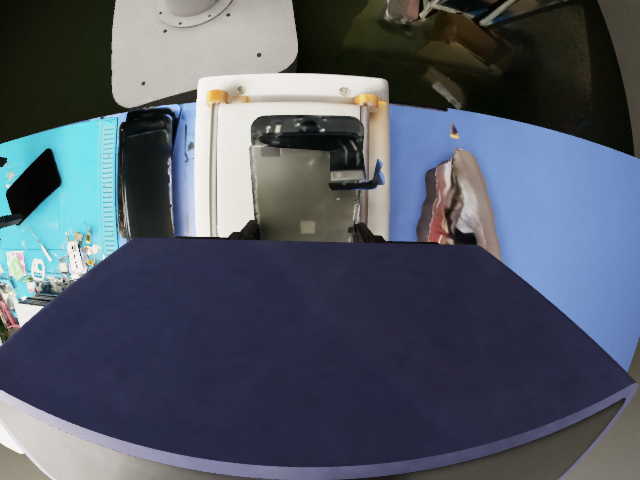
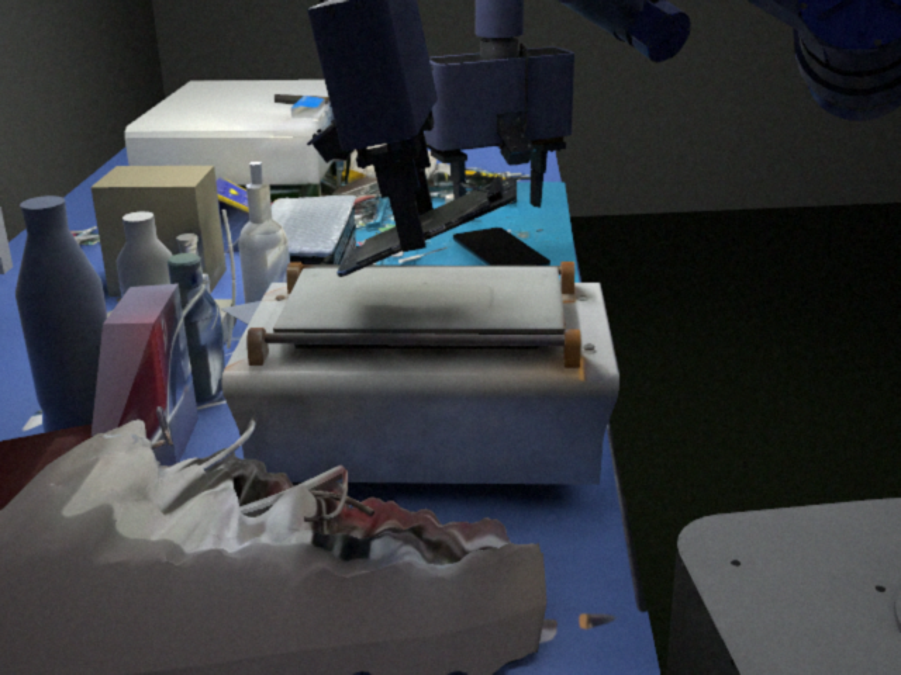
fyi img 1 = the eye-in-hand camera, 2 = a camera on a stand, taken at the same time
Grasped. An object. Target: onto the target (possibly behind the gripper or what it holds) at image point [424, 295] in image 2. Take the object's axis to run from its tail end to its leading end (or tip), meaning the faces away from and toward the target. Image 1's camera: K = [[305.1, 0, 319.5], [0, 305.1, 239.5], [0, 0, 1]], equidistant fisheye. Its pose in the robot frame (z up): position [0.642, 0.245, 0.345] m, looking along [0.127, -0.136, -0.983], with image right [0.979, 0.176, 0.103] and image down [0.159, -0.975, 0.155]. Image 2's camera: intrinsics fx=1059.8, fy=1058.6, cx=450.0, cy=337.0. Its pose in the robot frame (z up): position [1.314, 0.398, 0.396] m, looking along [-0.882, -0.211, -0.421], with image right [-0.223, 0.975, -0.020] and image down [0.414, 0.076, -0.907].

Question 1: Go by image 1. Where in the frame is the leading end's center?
(306, 223)

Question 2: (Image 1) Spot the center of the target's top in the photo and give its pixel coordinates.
(288, 223)

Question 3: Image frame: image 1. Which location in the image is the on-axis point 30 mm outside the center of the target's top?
(289, 228)

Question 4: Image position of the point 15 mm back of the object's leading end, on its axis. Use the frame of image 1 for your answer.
(306, 237)

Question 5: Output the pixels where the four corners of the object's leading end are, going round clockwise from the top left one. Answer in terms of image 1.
(250, 115), (364, 116), (346, 301), (265, 300)

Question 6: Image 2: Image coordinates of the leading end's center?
(428, 229)

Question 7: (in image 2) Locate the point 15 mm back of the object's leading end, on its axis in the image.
(419, 209)

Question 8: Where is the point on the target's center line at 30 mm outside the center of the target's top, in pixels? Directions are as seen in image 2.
(423, 255)

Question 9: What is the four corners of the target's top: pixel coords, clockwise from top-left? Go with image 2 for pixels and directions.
(301, 266), (559, 266), (566, 329), (272, 328)

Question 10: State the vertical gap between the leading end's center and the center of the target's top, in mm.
52.8 mm

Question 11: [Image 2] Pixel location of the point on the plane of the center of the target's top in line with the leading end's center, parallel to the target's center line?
(431, 301)

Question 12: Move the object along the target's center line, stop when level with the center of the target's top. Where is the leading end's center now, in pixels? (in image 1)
(302, 216)

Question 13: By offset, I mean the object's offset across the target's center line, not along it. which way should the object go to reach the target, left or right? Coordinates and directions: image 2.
left

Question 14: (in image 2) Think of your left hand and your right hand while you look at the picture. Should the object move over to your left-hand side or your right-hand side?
It should move over to the left-hand side.

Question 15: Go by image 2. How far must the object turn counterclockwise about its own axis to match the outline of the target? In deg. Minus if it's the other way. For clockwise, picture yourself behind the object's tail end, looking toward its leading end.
0

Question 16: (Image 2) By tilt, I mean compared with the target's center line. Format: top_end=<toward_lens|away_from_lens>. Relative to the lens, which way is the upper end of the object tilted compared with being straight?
top_end=away_from_lens

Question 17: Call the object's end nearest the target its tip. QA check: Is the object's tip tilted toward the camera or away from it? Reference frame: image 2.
The tip is tilted 6° toward the camera.

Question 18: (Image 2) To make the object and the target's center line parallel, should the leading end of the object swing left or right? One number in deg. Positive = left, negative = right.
+24

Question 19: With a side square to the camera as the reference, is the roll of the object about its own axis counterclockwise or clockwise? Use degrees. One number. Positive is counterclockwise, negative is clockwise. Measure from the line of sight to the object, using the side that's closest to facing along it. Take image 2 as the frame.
-11

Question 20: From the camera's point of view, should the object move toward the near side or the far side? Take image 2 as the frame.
Toward the far side.

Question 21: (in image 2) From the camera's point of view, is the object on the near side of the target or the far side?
The near side.
